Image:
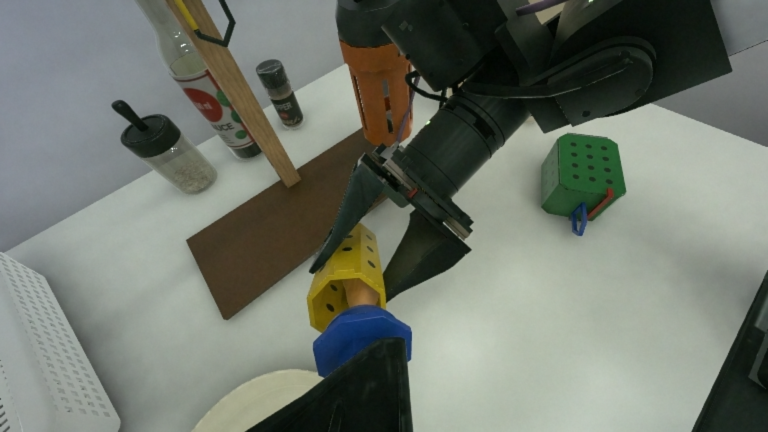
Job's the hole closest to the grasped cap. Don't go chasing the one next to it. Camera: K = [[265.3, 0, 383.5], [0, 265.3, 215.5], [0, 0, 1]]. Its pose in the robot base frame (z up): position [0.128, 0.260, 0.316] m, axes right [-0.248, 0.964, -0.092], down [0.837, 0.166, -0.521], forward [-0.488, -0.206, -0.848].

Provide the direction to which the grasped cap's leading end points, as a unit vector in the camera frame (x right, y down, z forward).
[-0.17, -0.43, 0.89]
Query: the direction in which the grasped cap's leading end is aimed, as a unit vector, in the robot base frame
[-0.75, -0.41, -0.52]
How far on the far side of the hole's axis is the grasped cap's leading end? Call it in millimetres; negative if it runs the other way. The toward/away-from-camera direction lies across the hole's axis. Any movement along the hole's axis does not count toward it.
-1.7
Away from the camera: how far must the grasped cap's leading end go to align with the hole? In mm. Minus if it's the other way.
1.7
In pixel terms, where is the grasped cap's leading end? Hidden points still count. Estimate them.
(362,329)
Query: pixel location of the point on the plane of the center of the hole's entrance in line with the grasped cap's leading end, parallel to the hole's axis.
(361,306)
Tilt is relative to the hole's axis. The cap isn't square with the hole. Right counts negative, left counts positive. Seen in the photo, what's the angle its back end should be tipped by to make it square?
5°
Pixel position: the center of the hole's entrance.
(347,309)
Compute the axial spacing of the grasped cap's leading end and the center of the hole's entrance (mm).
20.0
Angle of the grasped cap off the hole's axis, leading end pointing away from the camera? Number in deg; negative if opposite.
-10
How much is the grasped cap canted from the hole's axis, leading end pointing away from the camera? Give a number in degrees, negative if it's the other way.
-10
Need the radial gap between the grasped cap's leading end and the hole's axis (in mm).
8.6
